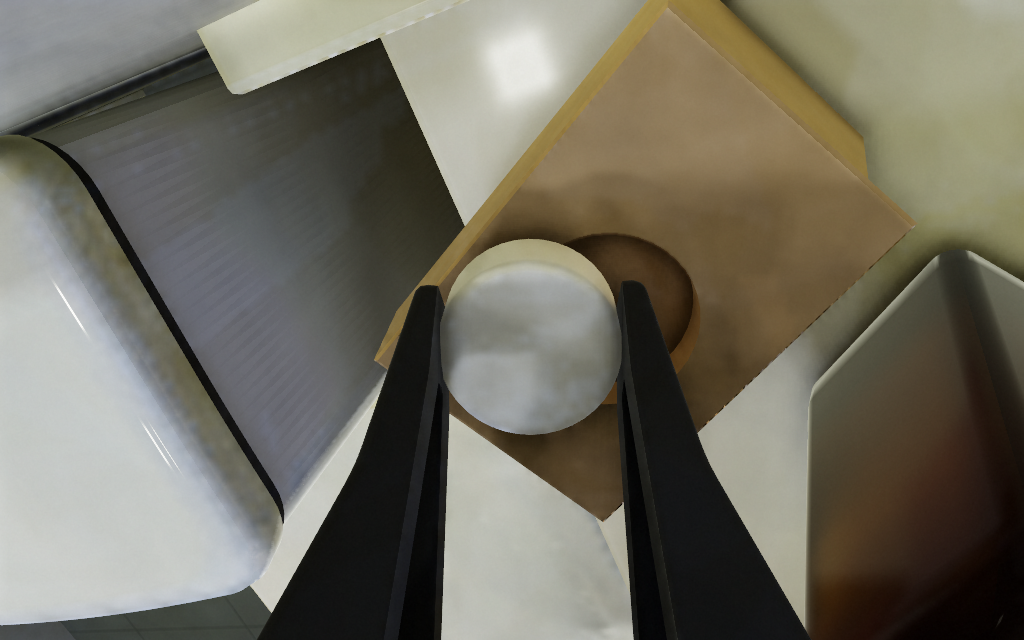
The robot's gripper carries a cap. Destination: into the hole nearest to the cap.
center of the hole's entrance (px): [606, 322]
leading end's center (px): [530, 323]
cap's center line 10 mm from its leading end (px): [529, 342]
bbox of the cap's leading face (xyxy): [445, 238, 617, 402]
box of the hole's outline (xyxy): [513, 233, 700, 403]
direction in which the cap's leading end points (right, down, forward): [0.04, -0.31, 0.95]
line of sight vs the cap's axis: 19°
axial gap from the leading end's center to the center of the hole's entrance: 6.4 mm
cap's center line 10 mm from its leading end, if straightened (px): [528, 346]
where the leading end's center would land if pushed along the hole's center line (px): [531, 309]

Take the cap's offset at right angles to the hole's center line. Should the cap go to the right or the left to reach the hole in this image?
The right

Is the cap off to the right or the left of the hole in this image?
The left

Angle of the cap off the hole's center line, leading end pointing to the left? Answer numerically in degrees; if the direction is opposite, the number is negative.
+1

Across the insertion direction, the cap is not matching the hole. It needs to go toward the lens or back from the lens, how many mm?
Back from the lens, 3.0 mm.

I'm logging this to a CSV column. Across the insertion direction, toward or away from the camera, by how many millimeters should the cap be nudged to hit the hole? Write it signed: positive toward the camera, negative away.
-3.0

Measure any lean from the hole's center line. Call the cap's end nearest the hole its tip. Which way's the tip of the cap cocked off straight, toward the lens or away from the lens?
Away

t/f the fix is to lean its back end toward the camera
false
